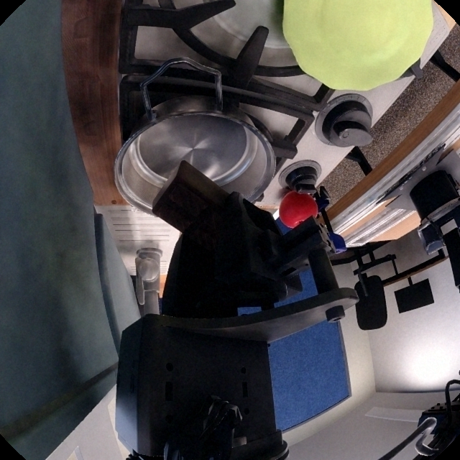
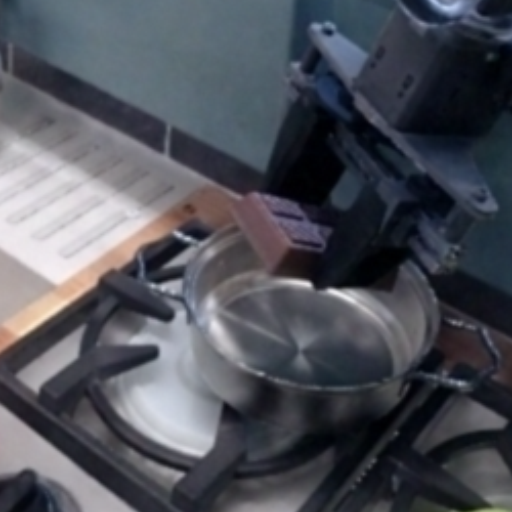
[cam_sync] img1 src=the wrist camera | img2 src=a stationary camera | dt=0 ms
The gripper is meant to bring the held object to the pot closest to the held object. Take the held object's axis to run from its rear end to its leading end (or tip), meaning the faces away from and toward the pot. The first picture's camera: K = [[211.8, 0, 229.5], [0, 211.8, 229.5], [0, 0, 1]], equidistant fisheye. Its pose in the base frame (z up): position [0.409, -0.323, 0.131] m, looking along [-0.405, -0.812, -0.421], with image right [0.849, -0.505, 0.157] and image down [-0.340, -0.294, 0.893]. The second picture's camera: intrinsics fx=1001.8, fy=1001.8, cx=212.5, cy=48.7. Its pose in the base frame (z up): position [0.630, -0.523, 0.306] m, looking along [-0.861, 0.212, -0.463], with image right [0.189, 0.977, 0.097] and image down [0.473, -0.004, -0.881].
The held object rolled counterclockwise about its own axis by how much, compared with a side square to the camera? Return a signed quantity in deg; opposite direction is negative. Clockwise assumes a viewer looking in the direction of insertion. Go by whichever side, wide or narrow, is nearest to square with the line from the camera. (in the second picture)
-34

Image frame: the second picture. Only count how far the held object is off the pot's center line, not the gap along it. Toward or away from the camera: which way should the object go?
Away from the camera

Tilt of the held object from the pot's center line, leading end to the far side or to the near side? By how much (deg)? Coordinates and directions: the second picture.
near side, 12 degrees

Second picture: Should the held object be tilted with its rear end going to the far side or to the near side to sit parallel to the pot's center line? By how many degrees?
near side, 12 degrees

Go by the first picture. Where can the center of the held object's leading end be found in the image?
(218, 218)

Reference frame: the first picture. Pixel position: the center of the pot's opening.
(195, 181)

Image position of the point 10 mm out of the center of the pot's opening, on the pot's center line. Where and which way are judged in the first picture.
(196, 195)

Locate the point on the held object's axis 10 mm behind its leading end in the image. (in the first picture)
(215, 230)

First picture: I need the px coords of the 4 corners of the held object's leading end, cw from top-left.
(183, 157), (283, 236), (243, 262), (152, 201)

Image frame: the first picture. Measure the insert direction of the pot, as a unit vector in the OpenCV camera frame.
[-0.16, -0.89, 0.42]

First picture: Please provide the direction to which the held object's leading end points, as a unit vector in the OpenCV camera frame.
[0.11, -0.65, 0.75]

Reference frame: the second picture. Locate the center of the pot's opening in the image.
(310, 292)

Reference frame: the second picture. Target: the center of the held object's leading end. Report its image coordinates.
(311, 252)

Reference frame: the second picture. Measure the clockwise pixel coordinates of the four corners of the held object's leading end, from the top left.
(224, 206), (345, 231), (392, 294), (269, 276)

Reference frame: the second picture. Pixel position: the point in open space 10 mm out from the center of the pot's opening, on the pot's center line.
(314, 272)

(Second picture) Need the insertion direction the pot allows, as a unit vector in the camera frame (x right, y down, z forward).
[-0.10, 0.88, 0.46]

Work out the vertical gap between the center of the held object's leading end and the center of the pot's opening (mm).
26.9 mm

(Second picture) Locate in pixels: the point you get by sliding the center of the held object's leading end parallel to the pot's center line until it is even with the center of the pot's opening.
(300, 308)

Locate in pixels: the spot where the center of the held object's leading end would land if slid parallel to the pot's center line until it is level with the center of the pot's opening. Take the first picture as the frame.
(212, 180)

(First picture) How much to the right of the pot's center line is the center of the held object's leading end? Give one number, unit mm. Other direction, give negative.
+10.2

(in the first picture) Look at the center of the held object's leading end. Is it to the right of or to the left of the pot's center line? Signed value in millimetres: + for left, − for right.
-10.2
